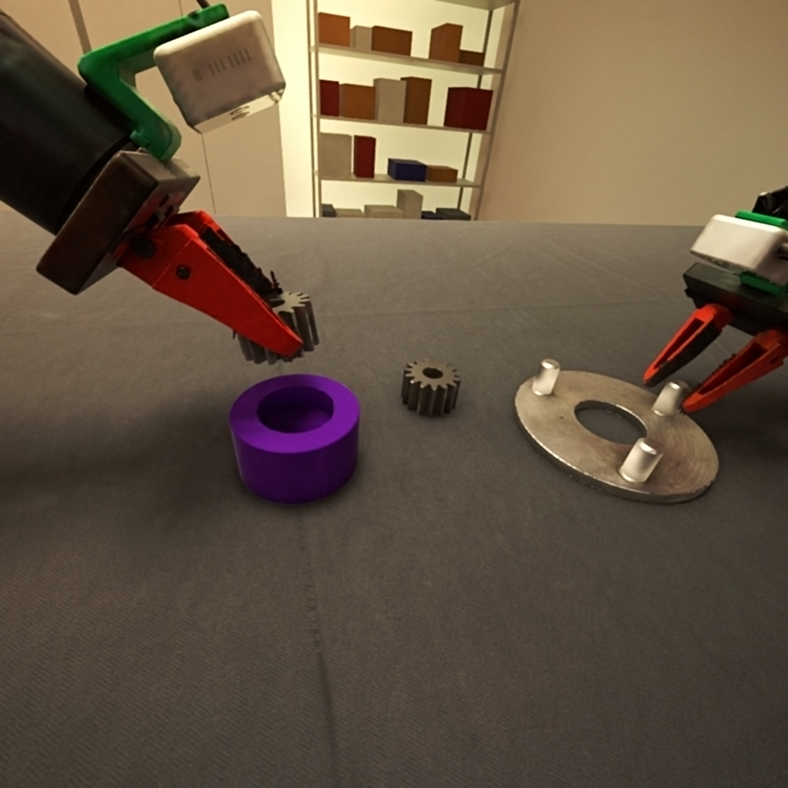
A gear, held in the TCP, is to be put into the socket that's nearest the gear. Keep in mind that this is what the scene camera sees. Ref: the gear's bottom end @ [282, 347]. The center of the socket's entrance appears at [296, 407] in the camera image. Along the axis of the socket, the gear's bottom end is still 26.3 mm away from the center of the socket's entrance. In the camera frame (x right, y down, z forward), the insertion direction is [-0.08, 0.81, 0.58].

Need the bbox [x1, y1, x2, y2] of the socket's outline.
[256, 386, 334, 432]
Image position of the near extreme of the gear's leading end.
[282, 363]
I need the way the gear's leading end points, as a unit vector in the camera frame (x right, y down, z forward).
[0.09, 0.85, 0.52]
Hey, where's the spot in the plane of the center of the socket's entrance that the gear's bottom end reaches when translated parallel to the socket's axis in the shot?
[285, 385]
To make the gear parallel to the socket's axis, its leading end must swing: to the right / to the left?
Left
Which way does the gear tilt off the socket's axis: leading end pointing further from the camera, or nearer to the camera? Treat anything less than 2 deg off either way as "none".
Nearer
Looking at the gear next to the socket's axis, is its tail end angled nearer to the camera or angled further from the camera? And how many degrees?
6 deg further
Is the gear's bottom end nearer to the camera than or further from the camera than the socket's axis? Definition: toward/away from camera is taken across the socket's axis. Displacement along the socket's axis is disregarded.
Further
